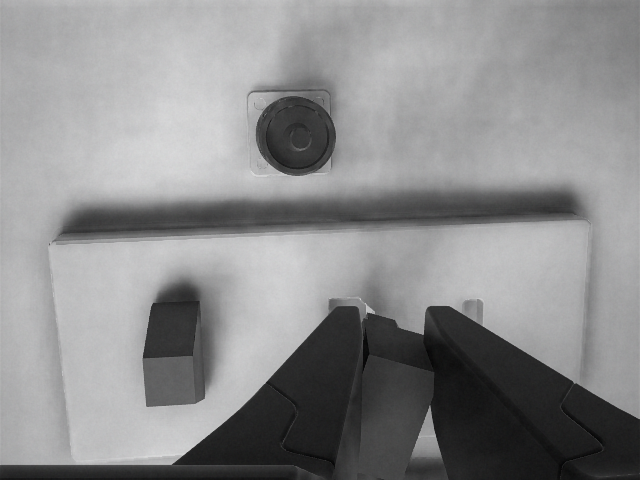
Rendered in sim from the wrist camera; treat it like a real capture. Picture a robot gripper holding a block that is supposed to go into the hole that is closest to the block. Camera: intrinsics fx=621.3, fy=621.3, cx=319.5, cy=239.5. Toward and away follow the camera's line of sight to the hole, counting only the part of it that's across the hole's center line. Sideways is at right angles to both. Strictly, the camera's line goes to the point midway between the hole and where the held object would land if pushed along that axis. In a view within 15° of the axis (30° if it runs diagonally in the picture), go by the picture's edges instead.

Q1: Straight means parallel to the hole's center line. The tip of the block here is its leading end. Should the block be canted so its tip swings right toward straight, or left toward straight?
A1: Left
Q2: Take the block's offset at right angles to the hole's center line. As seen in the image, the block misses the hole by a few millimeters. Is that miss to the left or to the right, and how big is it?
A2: To the right, 3.0 mm
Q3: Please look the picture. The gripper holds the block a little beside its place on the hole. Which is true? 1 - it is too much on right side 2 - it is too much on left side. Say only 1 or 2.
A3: 1
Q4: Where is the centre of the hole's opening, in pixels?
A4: (350, 337)
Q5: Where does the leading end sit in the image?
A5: (373, 353)
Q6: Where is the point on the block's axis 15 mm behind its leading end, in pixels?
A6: (379, 388)
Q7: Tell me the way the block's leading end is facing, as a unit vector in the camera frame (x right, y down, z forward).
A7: [0.01, -0.24, 0.97]
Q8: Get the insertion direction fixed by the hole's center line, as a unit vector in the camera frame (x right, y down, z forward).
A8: [-0.10, -0.20, 0.97]
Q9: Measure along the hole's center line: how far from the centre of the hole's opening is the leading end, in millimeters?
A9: 10.2 mm
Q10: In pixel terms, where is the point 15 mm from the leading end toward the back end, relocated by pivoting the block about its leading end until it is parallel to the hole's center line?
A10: (388, 385)
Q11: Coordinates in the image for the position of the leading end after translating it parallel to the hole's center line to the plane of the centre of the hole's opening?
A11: (365, 336)
